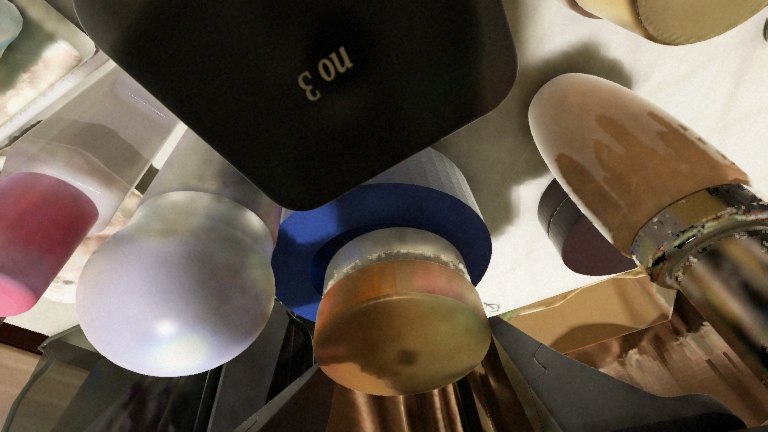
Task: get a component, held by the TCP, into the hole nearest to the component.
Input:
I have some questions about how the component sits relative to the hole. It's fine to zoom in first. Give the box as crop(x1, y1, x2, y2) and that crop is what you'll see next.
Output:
crop(260, 150, 530, 420)
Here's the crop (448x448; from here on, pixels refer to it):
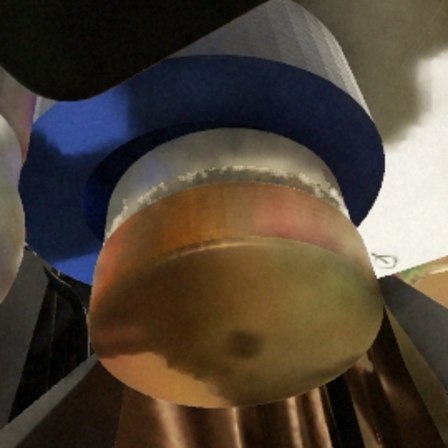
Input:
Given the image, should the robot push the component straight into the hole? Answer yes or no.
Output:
No. Tilt the component's rear end 7° away from the camera, pivoting on its leading end. Shift the component 7 mm left and 4 mm away from the camera. Then slide it straight in.
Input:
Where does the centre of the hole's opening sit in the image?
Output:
(199, 204)
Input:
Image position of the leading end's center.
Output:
(225, 217)
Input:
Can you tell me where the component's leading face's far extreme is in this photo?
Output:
(232, 288)
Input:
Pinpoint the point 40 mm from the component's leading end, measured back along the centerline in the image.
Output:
(238, 342)
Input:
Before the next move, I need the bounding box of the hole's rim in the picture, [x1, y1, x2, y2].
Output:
[82, 122, 314, 267]
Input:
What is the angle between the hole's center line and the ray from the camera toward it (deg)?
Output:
53°
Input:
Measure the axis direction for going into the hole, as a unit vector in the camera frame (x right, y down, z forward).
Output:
[-0.10, -0.68, 0.73]
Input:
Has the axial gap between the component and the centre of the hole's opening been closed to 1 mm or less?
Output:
no
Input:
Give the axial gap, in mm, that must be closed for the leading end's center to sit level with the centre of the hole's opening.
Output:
9 mm
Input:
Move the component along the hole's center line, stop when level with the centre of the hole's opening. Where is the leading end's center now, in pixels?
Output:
(221, 193)
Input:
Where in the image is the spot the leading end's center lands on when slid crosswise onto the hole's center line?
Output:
(202, 228)
